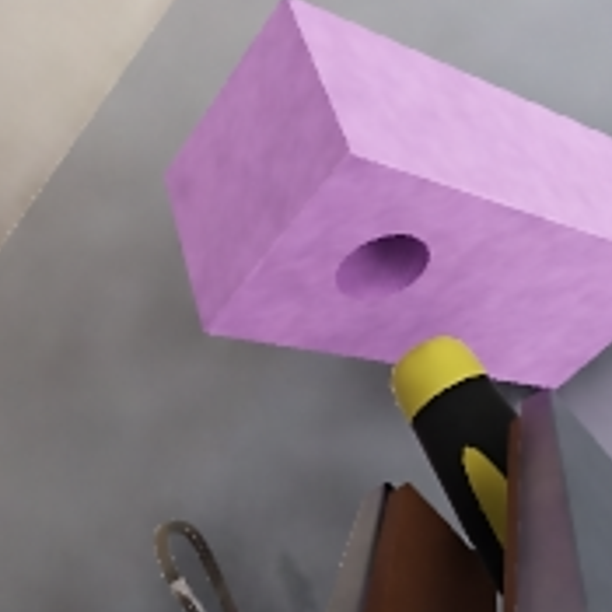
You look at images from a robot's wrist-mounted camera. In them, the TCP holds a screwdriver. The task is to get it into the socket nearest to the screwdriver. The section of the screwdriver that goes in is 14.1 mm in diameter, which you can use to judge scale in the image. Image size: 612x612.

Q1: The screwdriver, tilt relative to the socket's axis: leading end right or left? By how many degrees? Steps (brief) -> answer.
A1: Leading end at [418, 351]
20 mm back along its center line: [489, 463]
If it were straight, that would be at [465, 467]
The difference has a component of 24.4 px right
At about 7.13 px/mm, that's 24.4 / 7.13 = 3.4 mm
Its tail end leans asin(3.4 / 20) = 10° that way, so its leading end points left
Answer: Left, 10°
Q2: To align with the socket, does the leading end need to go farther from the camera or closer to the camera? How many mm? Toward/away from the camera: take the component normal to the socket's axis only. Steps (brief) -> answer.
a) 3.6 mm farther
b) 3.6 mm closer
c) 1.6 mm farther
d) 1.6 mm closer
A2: Leading end at [418, 351], socket at [383, 268]
Gap along the axis ≈ 14.2 mm
Pushed straight in, it lands at [389, 280]
Its miss has a component of 13.3 px farther from the camera
Scale that way ≈ 3.69 px/mm
Offset = 13.3 / 3.69 = 3.6 mm
Answer: b
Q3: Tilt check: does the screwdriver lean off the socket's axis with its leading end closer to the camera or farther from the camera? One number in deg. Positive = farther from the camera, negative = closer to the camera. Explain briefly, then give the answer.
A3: If it were straight, the screwdriver would be seen about 60° from end-on
It's seen about 70° from end-on
Its tail end leans 70 - 60 = 10° farther from the camera, so its leading end points closer to the camera
Answer: -10
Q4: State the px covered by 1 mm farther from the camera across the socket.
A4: 3.8
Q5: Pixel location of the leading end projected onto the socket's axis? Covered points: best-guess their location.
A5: [412, 340]
